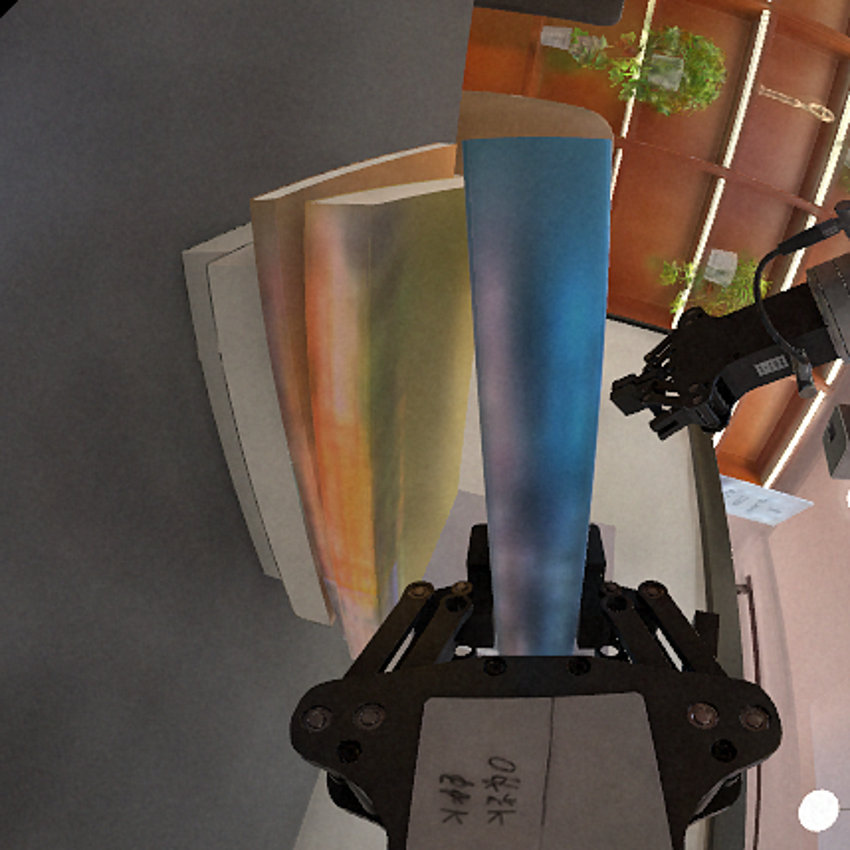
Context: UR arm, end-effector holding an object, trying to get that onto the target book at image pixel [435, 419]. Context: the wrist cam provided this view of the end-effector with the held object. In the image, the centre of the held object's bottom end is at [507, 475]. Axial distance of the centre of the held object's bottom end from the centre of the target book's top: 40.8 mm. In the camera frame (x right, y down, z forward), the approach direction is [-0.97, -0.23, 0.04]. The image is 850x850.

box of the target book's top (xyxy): [374, 181, 497, 670]
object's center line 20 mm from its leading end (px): [559, 475]
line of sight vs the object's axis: 87°
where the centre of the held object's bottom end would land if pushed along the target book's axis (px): [407, 453]
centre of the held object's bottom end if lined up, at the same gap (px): [520, 437]

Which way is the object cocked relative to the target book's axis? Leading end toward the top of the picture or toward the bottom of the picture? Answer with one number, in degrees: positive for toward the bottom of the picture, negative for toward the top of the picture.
13

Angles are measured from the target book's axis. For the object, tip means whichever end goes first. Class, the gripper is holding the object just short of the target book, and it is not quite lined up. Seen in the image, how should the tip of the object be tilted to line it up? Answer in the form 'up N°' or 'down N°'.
up 13°

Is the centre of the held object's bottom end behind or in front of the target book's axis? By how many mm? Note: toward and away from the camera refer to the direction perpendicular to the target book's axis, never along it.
Can't tell exactly from this view: somewhere between 48 mm in front and 31 mm in front. I'd look again from closer, or from another side.

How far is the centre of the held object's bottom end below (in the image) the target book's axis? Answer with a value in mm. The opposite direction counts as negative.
17

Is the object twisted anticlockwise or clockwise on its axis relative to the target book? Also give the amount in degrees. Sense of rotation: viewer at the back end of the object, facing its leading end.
clockwise, 1°

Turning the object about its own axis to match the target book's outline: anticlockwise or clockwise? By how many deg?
anticlockwise, 1°
